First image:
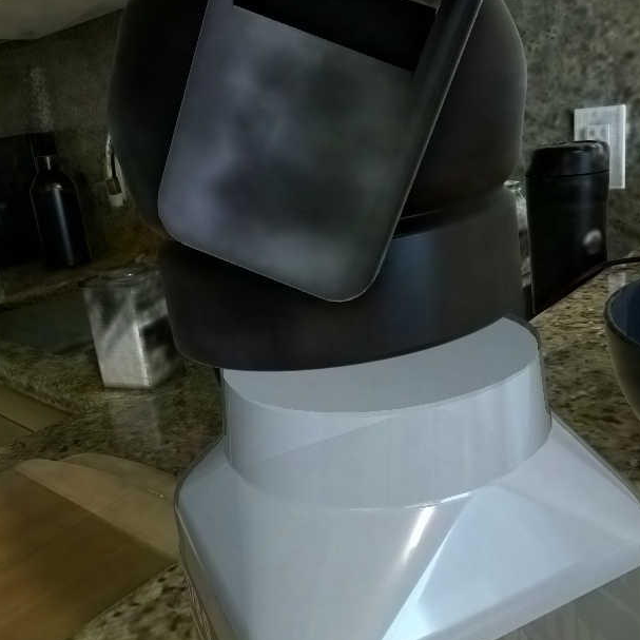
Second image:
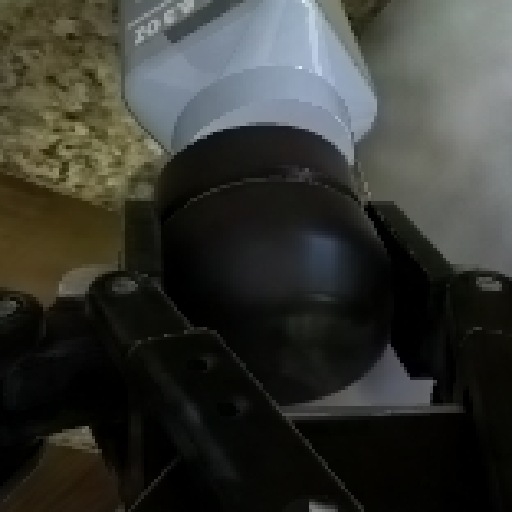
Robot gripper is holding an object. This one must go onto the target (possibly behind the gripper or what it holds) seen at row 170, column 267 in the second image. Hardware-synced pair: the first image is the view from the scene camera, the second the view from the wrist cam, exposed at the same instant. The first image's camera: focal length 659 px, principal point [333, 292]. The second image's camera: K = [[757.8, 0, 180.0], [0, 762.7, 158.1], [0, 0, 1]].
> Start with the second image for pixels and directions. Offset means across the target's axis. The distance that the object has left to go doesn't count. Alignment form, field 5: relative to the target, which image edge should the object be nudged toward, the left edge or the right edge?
Right edge

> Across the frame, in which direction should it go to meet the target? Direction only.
right

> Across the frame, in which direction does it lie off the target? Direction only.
left

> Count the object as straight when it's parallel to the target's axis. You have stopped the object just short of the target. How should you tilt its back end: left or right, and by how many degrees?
Right, 2°

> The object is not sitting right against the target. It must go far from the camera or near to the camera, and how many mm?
Near to the camera, by 3 mm.

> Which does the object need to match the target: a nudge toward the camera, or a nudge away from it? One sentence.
It needs a nudge toward the camera.

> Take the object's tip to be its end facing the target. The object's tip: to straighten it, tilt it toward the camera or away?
Away, by 2°.
